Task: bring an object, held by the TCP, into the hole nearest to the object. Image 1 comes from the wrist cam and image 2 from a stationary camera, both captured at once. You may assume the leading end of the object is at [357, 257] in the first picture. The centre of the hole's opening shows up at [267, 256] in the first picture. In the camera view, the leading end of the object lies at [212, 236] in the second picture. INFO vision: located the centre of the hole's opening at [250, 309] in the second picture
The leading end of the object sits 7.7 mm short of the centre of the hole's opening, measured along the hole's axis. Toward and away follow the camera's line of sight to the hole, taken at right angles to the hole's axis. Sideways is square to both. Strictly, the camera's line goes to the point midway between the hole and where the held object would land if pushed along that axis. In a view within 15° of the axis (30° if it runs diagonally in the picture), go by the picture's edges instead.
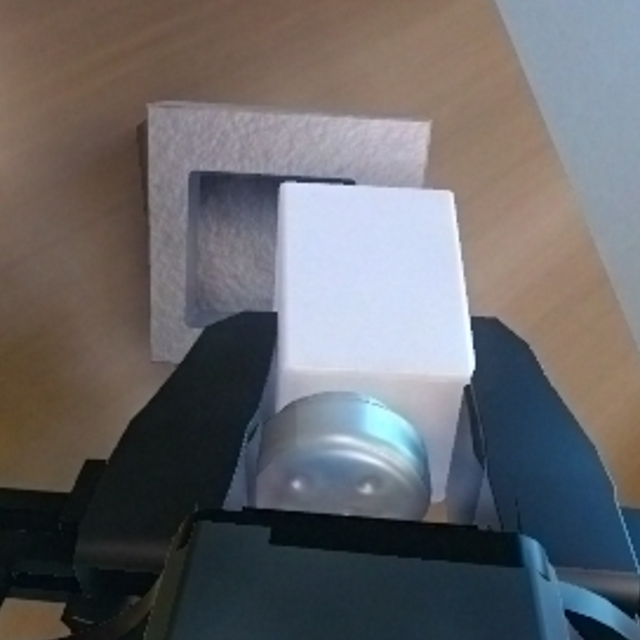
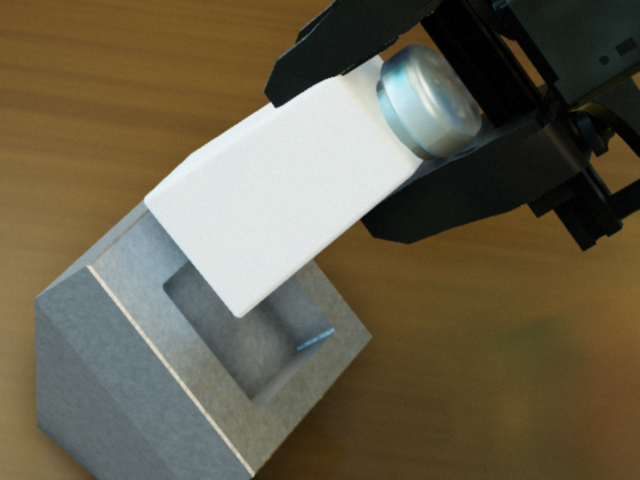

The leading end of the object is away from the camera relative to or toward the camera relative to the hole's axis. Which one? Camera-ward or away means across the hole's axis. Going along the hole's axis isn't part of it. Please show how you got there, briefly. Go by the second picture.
The second picture: leading end at [212, 236], hole at [250, 309]
The first picture: leading end at [357, 257], hole at [267, 256]
Let g be the gap along the axis, d the offset away from the second picture's camera, and s the offset downward in the second picture
s ≈ -19.3 mm
In the second picture it looks 0.7 mm out along the axis: 0.72 g + 0.7 d + 0.02 s = 0.7
In the first picture it looks -7.2 mm out along the axis: 0.26 g + 0.95 d + 0.16 s = -7.2
Solving: g = 7.8 mm, d = -6.5 mm
Answer: Toward
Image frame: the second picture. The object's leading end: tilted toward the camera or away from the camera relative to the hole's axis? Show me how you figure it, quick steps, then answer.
Leading end at [212, 236]
50 mm back along its center line: [376, 118]
If it were straight, that would be at [354, 148]
The difference has a component of 43.2 px away from the camera
At about 2.89 px/mm, that's 43.2 / 2.89 = 14.9 mm
Its back end leans asin(14.9 / 50) = 17° that way, so its leading end points toward the camera
Answer: Toward
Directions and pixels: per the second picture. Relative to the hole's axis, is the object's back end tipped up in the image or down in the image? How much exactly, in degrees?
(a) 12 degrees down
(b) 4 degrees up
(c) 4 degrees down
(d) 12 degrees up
b
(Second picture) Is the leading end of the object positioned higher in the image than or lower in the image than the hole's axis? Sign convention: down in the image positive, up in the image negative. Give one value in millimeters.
-19.3
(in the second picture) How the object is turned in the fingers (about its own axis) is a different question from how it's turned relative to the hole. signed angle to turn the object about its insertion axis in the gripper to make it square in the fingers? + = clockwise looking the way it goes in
-2°
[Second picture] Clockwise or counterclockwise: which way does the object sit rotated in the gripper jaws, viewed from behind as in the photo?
Clockwise
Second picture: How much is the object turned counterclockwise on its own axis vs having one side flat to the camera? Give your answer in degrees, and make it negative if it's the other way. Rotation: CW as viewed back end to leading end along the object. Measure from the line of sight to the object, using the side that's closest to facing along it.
7
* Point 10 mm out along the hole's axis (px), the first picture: [262, 267]
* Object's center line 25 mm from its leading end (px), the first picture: [359, 327]
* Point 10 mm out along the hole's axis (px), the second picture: [277, 294]
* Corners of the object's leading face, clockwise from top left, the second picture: [187, 151], [280, 268], [239, 324], [140, 201]
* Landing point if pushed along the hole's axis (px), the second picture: [192, 248]
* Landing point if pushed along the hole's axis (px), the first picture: [356, 249]
